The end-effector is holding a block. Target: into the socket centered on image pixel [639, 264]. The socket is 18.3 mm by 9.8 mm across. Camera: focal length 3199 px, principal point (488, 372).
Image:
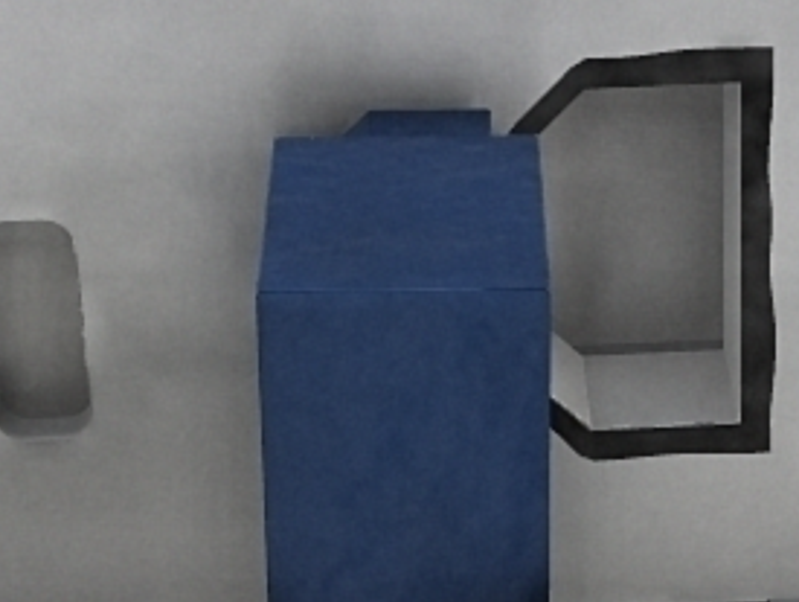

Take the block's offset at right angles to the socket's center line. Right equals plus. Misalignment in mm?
-10.9 mm
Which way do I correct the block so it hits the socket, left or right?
right
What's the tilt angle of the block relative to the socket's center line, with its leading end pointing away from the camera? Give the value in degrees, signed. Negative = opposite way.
1
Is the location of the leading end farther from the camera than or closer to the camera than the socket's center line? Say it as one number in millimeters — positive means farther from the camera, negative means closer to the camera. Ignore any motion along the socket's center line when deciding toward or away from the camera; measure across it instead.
-1.5
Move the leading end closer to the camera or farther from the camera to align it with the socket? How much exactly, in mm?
1.5 mm farther
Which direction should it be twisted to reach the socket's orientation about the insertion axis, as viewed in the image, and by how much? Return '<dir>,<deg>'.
counterclockwise,2
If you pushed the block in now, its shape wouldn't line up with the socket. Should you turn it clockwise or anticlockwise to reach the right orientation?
Turn it anticlockwise.
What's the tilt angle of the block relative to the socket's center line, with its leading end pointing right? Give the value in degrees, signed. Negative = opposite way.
1
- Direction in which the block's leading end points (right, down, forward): [-0.02, -0.44, 0.90]
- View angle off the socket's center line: 26 deg
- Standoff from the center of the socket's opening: 1.1 mm
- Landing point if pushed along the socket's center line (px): (410, 259)
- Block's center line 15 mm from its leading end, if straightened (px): (414, 418)
